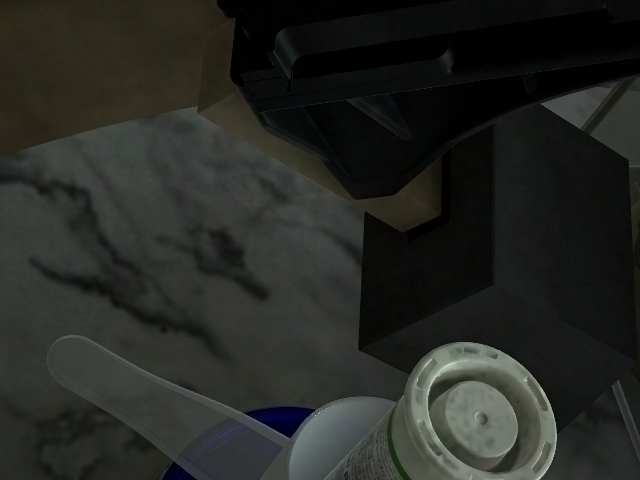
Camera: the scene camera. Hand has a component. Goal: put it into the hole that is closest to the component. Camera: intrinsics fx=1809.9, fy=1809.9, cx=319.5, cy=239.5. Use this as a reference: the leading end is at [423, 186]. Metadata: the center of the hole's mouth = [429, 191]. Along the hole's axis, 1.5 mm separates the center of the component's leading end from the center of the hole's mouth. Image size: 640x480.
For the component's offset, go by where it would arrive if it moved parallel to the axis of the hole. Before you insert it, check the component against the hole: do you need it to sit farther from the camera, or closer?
Closer
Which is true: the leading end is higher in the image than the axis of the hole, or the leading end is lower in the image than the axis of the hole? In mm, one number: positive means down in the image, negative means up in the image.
-0.4
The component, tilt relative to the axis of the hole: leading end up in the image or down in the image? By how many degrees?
down, 1 degree
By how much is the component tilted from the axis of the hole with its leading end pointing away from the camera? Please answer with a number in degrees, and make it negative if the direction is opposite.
2
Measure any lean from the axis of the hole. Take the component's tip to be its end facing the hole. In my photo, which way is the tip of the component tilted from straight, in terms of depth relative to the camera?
Away from the camera
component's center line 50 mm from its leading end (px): [291, 106]
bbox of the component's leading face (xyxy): [402, 139, 443, 233]
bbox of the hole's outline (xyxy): [407, 139, 451, 243]
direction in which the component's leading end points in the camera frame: [0.71, 0.40, 0.58]
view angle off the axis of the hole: 55 degrees
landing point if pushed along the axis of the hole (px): [426, 188]
